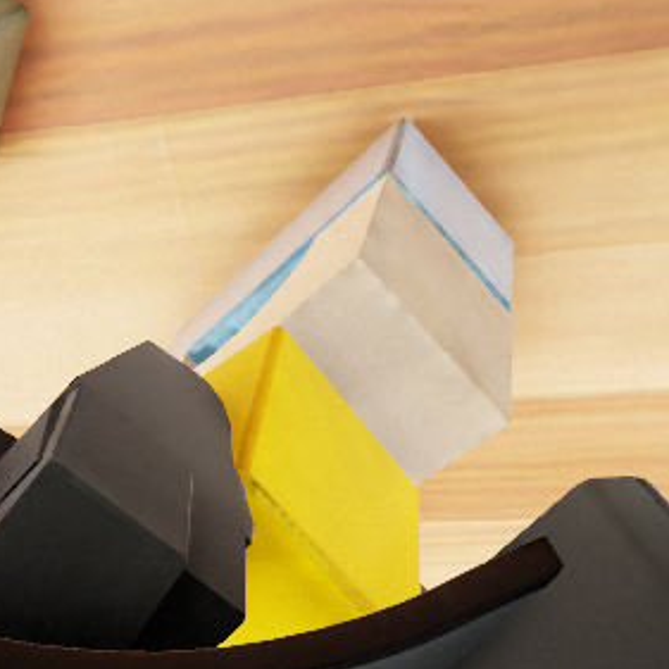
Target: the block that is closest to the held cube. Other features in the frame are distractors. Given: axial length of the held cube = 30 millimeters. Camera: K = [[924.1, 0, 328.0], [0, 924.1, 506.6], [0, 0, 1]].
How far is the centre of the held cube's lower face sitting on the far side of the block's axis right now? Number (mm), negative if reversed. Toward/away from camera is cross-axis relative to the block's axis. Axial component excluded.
-9.4
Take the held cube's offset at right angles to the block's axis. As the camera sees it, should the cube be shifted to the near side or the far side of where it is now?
the far side
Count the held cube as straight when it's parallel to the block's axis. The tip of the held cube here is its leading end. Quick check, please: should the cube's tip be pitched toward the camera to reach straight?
Yes
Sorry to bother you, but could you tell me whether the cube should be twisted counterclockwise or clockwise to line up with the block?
Counterclockwise
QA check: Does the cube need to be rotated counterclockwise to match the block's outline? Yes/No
Yes
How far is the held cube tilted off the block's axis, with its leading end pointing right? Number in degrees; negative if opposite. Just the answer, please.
-4
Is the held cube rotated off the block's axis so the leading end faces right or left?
Left
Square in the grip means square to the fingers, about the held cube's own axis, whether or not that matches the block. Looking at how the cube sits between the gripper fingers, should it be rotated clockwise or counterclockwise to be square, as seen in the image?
Counterclockwise
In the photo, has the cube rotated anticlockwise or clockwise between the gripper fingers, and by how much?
It has rotated 8° clockwise between the fingers.
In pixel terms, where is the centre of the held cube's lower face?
(263, 465)
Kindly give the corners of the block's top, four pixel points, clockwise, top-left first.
(66, 503), (357, 256), (513, 424), (209, 618)
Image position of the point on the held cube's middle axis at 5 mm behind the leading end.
(258, 488)
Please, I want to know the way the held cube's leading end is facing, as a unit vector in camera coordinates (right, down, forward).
[0.07, -0.60, 0.80]
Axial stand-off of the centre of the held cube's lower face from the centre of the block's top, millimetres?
12.1 mm
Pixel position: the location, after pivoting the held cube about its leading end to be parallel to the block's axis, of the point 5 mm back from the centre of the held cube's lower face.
(254, 489)
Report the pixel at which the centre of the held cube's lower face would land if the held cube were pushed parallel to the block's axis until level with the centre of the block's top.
(283, 412)
